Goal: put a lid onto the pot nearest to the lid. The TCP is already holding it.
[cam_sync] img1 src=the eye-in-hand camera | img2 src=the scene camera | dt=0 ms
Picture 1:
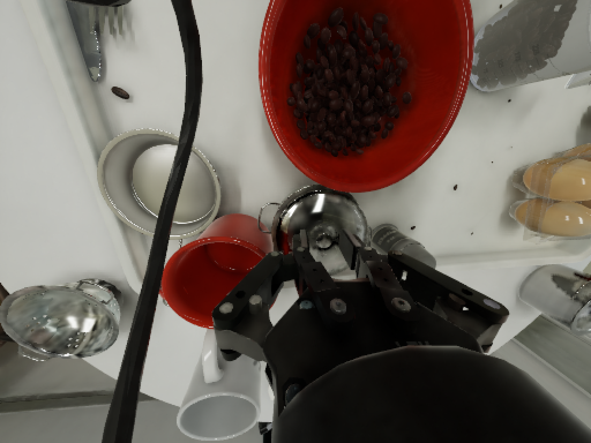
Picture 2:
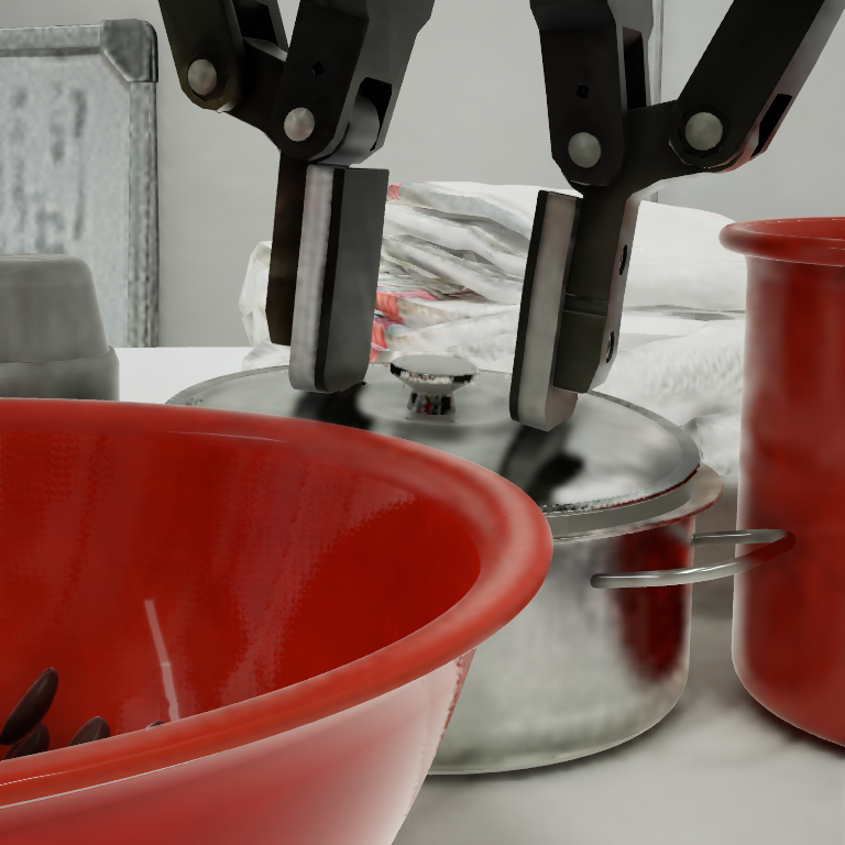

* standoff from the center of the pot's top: 7.2 mm
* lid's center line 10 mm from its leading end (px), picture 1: (324, 240)
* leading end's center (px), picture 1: (322, 236)
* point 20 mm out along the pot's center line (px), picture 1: (324, 240)
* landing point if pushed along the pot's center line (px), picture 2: (429, 471)
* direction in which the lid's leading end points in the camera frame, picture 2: [-0.07, 0.96, 0.27]
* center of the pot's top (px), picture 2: (433, 474)

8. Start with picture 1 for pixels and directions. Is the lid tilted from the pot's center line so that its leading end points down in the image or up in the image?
down

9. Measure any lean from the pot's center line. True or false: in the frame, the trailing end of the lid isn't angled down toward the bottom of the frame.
True

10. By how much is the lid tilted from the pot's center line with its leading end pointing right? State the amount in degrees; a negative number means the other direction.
6
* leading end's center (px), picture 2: (429, 430)
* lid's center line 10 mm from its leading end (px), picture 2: (433, 375)
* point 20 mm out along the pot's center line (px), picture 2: (434, 359)

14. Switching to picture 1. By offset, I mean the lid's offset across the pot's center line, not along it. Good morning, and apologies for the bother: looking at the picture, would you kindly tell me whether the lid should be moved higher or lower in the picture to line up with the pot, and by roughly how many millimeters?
Higher, by 2.1 mm

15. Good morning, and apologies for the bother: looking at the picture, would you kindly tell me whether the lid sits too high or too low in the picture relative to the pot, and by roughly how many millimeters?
Too low, by 2.1 mm
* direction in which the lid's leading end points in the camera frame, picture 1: [-0.04, -0.27, 0.96]
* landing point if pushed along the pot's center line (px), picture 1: (320, 233)
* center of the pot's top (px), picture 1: (319, 231)

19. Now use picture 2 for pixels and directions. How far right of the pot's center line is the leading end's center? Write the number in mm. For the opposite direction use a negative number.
-0.7
